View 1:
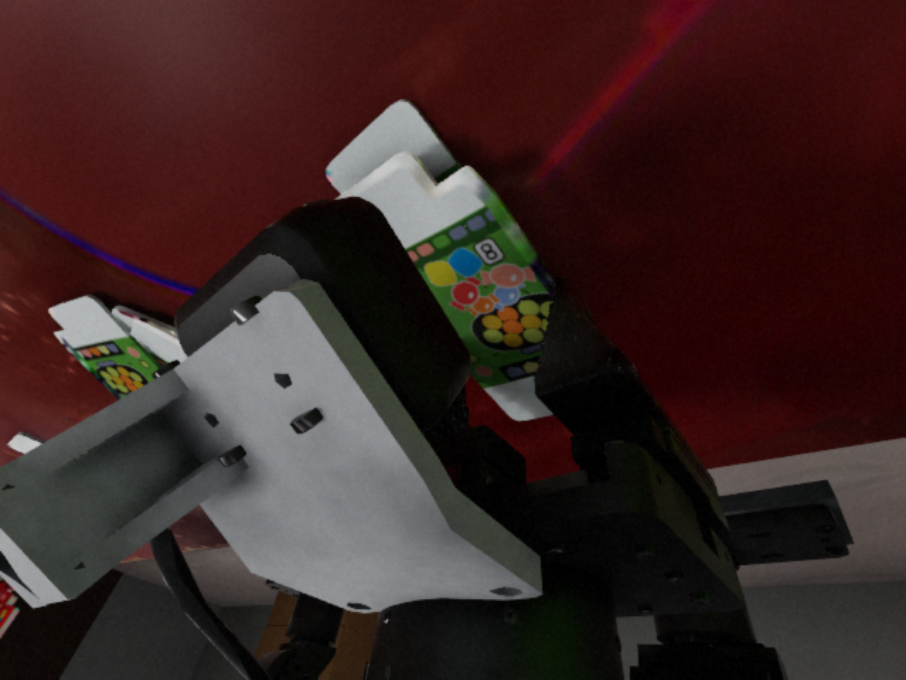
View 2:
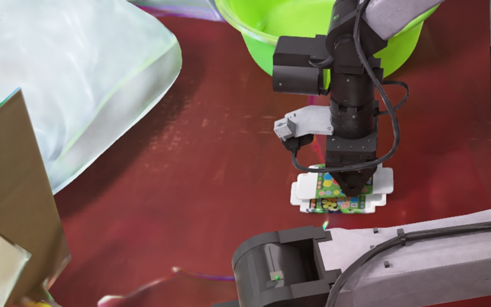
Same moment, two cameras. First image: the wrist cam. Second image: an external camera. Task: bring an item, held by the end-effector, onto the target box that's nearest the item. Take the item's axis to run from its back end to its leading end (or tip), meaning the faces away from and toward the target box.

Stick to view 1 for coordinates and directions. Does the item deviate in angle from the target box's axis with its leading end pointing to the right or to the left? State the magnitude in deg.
8° right
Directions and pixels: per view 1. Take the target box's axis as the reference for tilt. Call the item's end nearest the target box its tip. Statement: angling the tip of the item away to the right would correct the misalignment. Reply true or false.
false
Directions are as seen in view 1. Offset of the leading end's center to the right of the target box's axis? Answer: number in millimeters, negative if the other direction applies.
14.8
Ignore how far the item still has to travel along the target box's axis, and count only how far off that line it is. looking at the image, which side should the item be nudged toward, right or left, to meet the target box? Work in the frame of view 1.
left
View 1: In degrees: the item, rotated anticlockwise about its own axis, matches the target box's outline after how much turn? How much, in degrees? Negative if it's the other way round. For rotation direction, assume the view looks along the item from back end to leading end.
-1
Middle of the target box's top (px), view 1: x=457, y=273
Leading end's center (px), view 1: x=488, y=308
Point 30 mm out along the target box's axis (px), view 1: x=448, y=320
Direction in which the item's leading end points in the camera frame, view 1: [0.27, -0.69, 0.68]
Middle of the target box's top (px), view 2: x=338, y=196
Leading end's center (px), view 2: x=344, y=180
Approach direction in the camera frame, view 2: [0.10, 0.74, 0.67]
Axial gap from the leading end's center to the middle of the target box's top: 20.8 mm
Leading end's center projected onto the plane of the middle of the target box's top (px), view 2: x=345, y=190
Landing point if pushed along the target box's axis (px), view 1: x=491, y=276
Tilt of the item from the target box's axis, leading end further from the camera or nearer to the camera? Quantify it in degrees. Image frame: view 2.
5° further
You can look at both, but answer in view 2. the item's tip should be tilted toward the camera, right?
yes
